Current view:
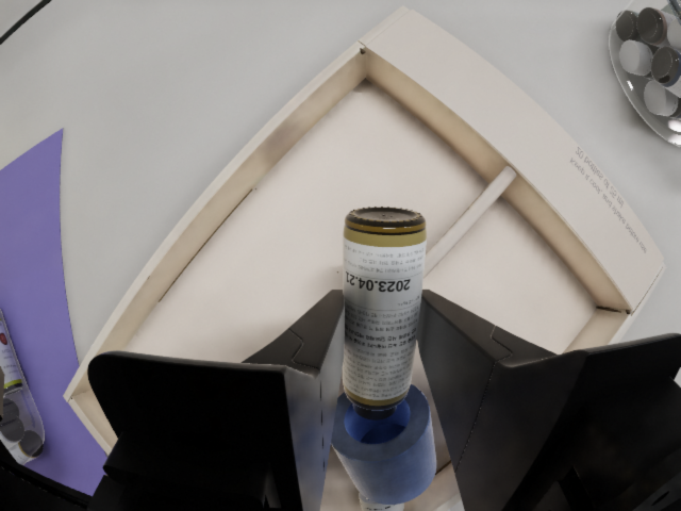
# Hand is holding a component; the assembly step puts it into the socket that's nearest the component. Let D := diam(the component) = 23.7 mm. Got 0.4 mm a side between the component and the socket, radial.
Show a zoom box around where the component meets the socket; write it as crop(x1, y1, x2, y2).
crop(100, 121, 490, 511)
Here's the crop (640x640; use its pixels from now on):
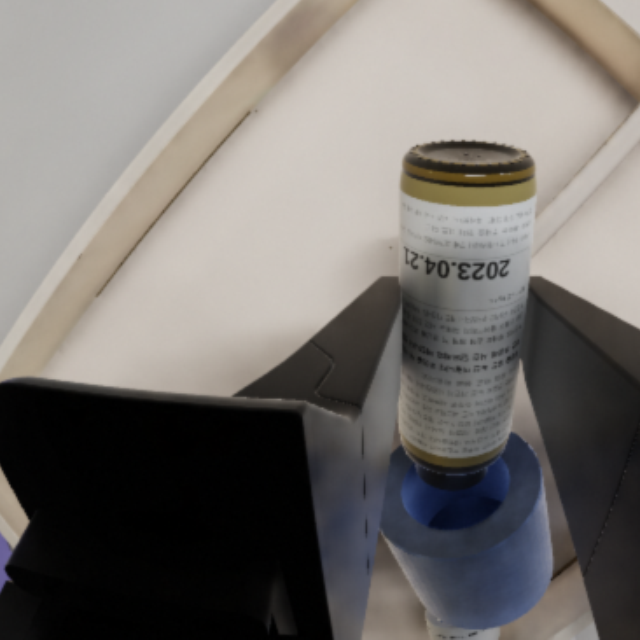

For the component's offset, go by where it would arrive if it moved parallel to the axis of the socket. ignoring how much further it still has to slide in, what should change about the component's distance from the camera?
make it closer

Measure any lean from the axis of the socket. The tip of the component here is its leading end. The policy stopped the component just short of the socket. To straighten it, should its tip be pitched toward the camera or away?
Its tip should be pitched away from the camera.

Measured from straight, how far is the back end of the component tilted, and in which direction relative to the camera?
6.1°, away from the camera

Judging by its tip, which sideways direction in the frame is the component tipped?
Left

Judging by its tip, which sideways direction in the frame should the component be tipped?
Right
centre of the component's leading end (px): (451, 465)
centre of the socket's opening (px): (454, 484)
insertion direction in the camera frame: [0.25, 0.86, 0.45]
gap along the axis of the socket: 4 mm
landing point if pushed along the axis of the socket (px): (454, 474)
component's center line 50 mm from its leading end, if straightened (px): (394, 288)
